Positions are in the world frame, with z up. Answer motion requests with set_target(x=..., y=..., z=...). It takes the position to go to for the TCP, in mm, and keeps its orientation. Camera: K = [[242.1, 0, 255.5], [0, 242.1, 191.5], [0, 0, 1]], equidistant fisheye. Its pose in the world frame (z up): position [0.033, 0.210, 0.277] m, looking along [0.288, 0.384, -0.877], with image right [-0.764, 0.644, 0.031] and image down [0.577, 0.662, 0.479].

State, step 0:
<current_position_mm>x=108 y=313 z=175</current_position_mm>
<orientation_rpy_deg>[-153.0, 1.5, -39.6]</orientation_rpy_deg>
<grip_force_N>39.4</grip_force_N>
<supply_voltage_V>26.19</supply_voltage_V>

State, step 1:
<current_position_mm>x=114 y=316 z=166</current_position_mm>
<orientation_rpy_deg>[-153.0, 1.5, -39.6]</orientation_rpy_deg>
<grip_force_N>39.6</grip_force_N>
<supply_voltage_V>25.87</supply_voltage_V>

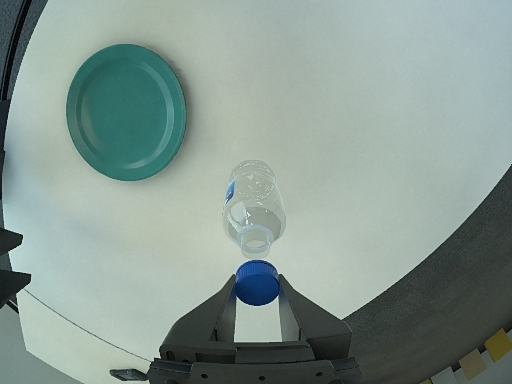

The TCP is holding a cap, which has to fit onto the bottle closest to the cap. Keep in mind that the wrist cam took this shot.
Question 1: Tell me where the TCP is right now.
x=114 y=316 z=166

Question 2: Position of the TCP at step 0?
x=108 y=313 z=175

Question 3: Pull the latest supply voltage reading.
25.87 V

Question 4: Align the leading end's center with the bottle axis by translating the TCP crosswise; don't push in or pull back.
set_target(x=116, y=319, z=166)
